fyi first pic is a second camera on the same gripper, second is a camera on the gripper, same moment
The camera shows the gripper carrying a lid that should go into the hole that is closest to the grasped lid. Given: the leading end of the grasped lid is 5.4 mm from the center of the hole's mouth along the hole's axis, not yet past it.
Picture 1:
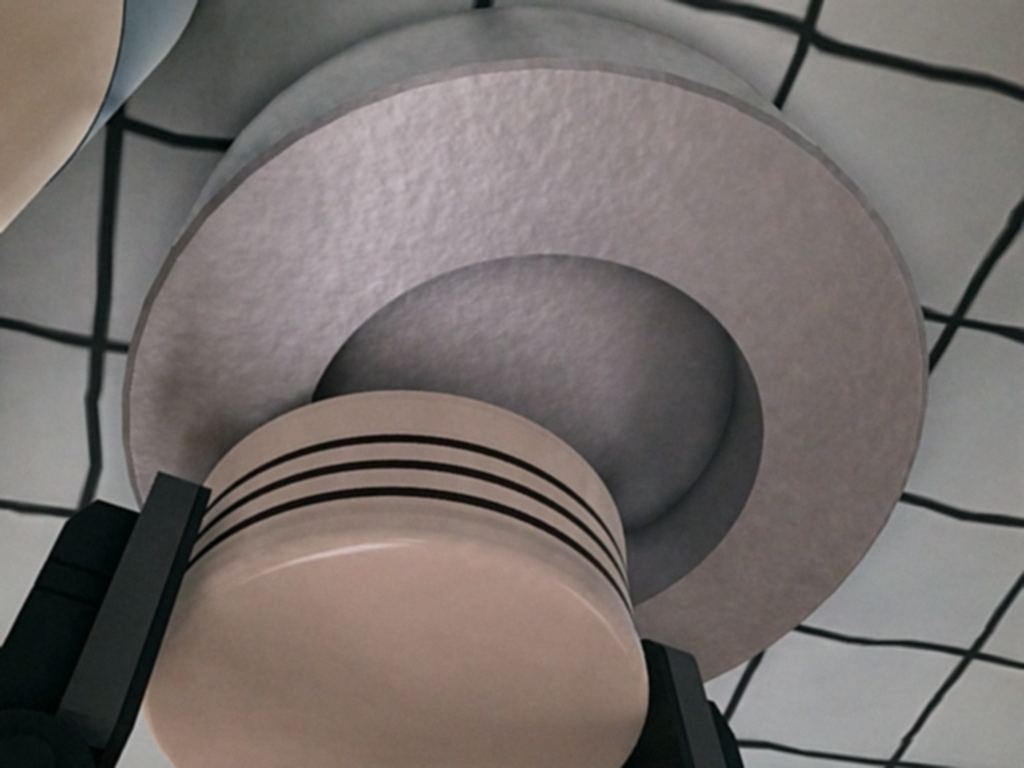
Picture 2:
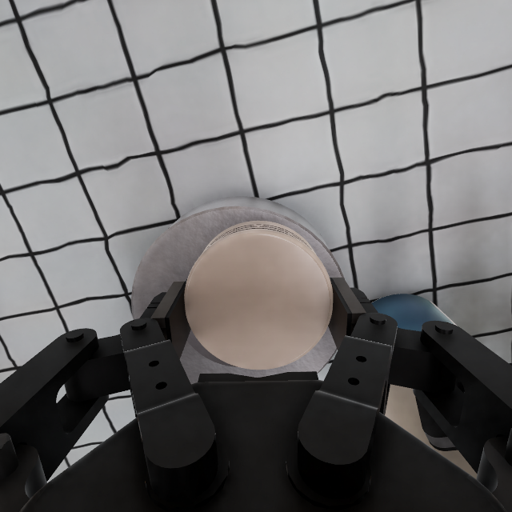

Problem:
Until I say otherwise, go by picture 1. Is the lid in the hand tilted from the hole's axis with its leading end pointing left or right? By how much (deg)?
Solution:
right, 2.8 degrees
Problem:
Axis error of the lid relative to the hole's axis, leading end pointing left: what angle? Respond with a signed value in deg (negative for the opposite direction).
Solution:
-2.8
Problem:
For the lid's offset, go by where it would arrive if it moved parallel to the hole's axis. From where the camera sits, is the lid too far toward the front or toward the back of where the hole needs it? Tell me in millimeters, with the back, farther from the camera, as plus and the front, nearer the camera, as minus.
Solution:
+12.2 mm
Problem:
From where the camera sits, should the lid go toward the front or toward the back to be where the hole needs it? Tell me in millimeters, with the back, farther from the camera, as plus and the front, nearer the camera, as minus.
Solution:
-12.2 mm
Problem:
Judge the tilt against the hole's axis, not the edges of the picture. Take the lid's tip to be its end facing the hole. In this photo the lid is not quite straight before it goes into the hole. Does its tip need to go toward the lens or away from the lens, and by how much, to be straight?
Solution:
Away from the lens, 3.8°
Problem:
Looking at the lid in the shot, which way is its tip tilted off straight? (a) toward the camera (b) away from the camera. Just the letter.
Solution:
a
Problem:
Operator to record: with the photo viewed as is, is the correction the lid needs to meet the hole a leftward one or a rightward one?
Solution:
Rightward
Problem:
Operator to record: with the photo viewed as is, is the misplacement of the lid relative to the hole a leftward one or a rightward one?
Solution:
Leftward
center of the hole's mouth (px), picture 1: [535, 466]
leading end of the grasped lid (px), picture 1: [409, 563]
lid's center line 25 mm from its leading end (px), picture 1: [398, 708]
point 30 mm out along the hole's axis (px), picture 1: [559, 615]
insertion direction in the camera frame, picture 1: [-0.08, -0.53, 0.85]
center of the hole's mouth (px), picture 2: [239, 314]
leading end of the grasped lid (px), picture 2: [258, 283]
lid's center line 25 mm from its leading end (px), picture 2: [258, 303]
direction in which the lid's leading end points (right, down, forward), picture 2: [0.01, -0.25, 0.97]
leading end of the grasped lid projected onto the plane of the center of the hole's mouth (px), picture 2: [258, 279]
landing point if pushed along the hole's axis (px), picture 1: [410, 539]
